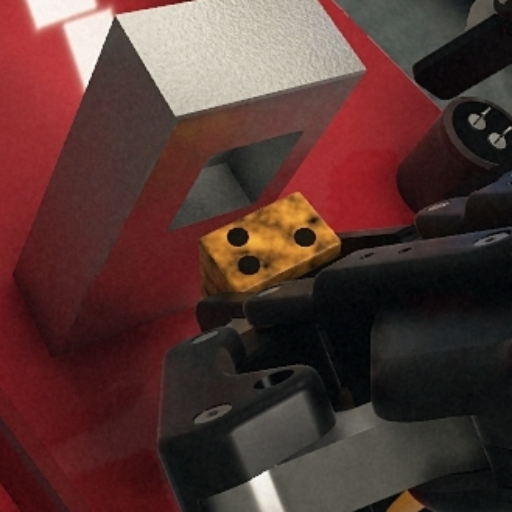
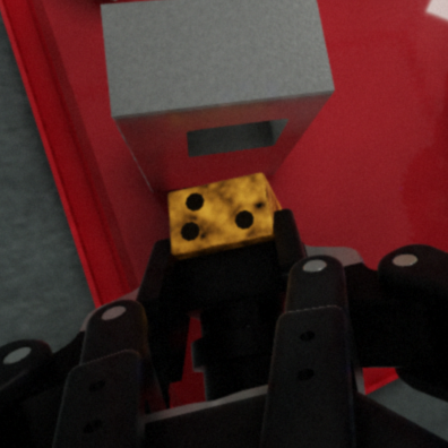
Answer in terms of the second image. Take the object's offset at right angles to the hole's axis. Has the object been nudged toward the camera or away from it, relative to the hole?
Away from it
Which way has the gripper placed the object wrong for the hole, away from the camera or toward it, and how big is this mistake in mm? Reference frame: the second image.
Away from the camera, 4.9 mm.
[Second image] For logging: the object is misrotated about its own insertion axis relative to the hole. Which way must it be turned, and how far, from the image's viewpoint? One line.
clockwise 15 degrees
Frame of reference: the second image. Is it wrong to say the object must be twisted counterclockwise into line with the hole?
Yes
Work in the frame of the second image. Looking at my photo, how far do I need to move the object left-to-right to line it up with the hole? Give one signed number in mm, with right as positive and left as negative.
+4.6 mm
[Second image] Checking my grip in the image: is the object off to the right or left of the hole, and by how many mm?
Left, 4.6 mm
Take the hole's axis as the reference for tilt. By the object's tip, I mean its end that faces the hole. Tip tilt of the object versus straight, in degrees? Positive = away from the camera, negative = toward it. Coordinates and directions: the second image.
+14°
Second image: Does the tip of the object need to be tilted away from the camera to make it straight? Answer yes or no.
no
